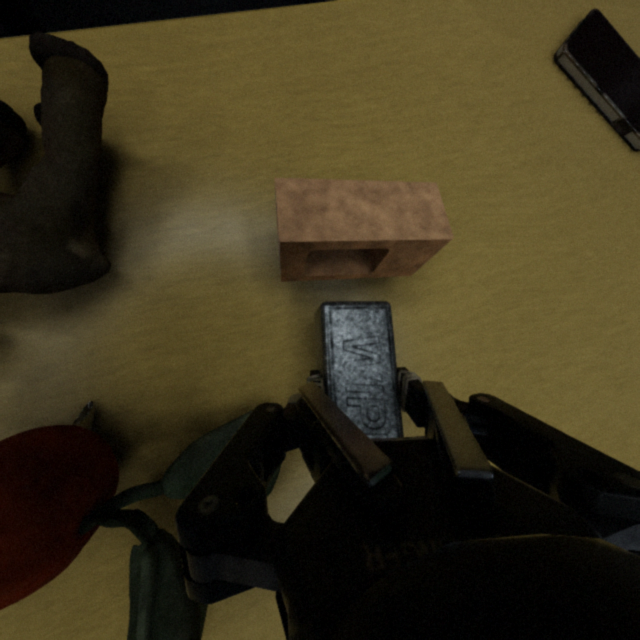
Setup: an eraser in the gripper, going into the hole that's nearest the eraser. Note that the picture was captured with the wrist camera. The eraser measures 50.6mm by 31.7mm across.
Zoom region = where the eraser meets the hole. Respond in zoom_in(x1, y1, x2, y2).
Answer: zoom_in(190, 170, 510, 490)
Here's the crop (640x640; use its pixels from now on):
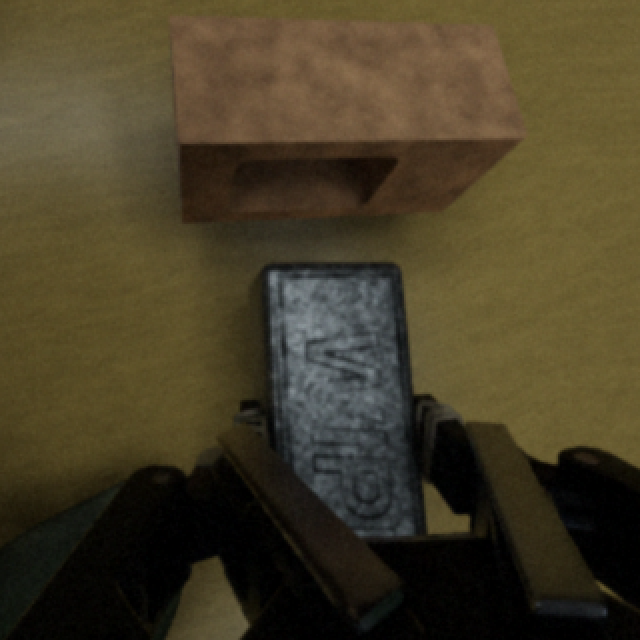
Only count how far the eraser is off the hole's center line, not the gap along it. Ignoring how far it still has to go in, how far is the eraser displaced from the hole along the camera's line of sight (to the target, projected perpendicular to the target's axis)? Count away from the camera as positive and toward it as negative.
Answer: +21.0 mm
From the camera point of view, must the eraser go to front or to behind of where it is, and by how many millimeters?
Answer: To front, 21.0 mm
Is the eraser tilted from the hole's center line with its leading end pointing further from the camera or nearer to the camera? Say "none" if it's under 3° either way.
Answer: nearer
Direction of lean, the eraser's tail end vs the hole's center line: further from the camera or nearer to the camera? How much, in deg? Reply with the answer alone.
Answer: further, 6°
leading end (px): (320, 270)
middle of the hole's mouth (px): (308, 186)
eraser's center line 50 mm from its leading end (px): (330, 409)
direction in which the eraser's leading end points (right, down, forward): [-0.05, -0.99, 0.15]
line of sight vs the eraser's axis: 78°
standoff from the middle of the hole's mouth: 22.9 mm
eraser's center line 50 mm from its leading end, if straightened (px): (342, 408)
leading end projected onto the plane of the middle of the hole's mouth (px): (311, 213)
